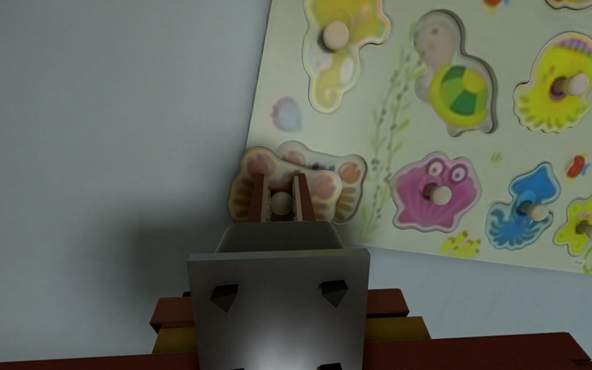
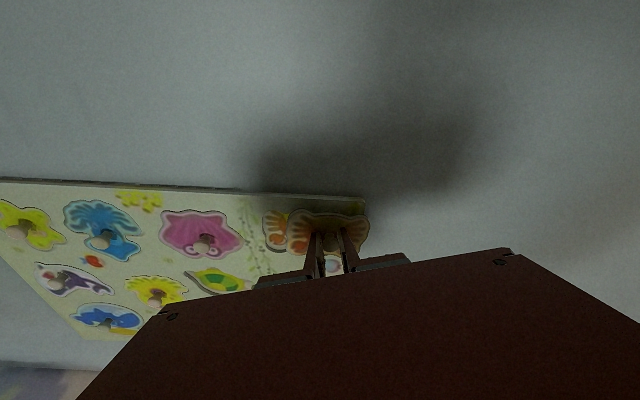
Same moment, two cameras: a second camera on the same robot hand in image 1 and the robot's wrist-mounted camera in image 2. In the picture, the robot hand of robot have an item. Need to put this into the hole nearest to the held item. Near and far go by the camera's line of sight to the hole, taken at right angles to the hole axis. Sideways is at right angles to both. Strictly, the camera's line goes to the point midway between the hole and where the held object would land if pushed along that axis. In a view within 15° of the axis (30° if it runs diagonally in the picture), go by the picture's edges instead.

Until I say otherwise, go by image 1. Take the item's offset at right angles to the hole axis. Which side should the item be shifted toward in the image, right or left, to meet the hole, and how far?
Right, 19.1 mm
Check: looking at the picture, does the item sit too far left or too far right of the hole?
Too far left
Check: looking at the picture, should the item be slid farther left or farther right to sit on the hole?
Farther right
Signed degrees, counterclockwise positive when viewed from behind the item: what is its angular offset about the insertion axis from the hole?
-6
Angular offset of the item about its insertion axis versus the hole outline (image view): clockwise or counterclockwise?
clockwise
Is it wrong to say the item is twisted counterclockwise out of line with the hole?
Yes
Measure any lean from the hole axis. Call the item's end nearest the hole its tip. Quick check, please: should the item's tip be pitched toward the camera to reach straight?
Yes
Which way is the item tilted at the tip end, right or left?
Right
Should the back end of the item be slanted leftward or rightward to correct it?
It should be slanted rightward.
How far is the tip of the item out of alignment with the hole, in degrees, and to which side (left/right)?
4 degrees, right
